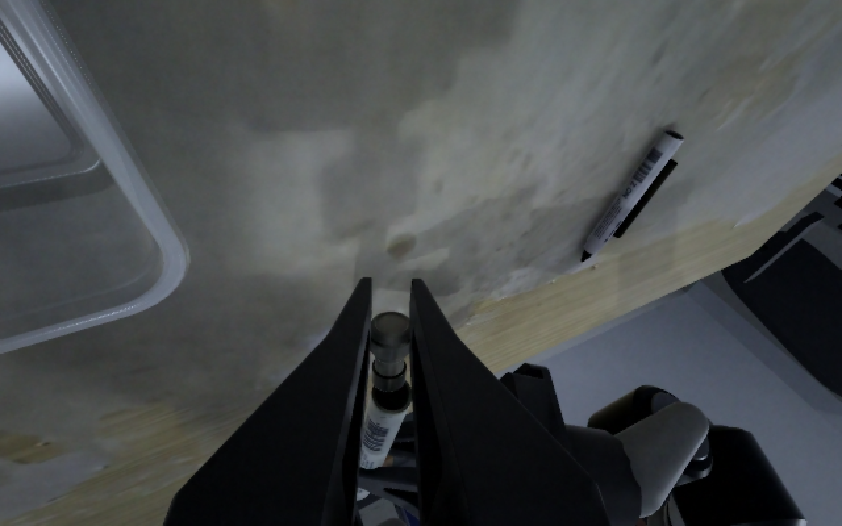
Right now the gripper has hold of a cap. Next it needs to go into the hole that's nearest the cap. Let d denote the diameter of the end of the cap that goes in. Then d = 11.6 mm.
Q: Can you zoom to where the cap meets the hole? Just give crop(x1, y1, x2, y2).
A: crop(340, 280, 480, 420)
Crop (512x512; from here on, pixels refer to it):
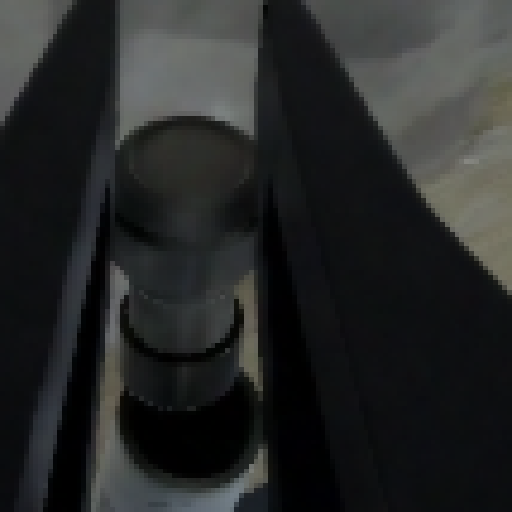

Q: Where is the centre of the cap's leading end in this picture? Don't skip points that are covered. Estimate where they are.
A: (178, 363)

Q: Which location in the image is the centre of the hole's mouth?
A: (192, 415)

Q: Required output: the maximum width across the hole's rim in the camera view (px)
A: 127 px

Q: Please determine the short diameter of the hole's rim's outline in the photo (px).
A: 119 px

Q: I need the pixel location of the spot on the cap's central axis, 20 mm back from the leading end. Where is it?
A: (187, 199)

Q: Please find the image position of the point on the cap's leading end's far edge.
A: (196, 319)

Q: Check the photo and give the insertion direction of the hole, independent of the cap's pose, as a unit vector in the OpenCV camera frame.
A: [-0.22, 0.68, 0.70]

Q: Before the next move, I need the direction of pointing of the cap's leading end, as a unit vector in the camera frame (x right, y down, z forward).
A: [-0.08, 0.86, 0.51]

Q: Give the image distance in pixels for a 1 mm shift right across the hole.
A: 10.4

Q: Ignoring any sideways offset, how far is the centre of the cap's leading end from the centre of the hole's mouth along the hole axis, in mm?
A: 6.0 mm

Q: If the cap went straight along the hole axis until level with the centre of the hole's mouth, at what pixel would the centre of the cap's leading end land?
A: (168, 393)

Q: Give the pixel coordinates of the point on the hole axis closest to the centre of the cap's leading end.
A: (202, 386)

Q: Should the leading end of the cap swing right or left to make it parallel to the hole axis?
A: Left

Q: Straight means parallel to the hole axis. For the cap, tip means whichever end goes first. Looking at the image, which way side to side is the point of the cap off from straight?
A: Right

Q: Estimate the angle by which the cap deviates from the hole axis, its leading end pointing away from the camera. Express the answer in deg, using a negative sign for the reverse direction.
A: -13

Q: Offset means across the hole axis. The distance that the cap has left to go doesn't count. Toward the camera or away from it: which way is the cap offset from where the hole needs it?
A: Away

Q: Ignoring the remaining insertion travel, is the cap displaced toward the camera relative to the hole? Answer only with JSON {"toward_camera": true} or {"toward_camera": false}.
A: {"toward_camera": false}
